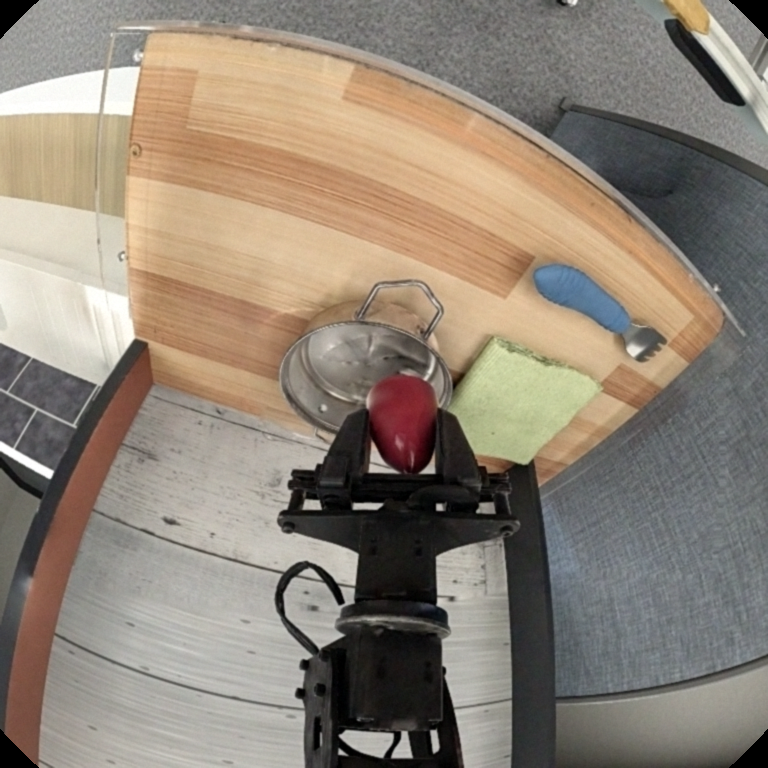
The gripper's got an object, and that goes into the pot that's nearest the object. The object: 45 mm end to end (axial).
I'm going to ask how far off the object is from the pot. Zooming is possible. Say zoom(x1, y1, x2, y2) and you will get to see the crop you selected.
zoom(210, 170, 650, 610)
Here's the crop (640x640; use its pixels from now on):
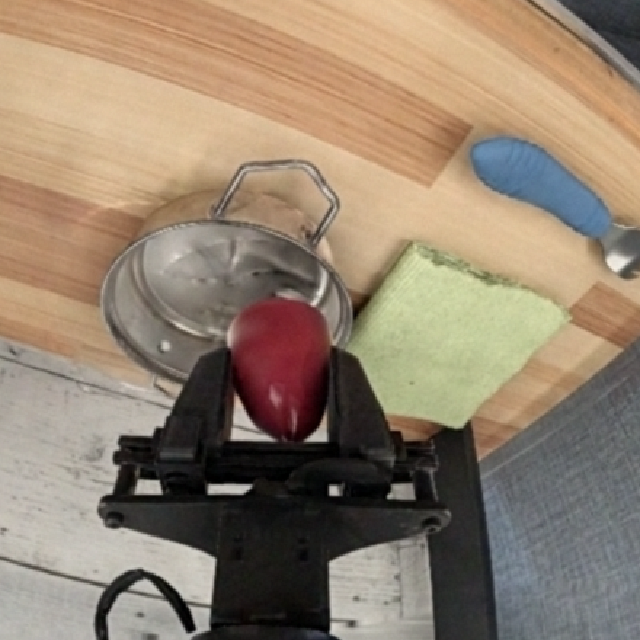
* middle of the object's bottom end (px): (280,338)
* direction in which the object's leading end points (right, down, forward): [0.05, -0.67, 0.74]
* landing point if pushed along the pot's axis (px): (280,333)
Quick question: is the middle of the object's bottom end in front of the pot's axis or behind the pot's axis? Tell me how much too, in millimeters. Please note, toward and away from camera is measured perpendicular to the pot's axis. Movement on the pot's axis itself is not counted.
behind, 4.0 mm
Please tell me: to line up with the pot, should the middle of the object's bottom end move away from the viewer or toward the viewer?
toward
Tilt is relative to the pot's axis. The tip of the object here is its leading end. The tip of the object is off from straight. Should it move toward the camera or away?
toward
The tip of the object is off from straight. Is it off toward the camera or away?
away
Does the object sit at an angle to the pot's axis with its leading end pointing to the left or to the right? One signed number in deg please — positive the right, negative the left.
0
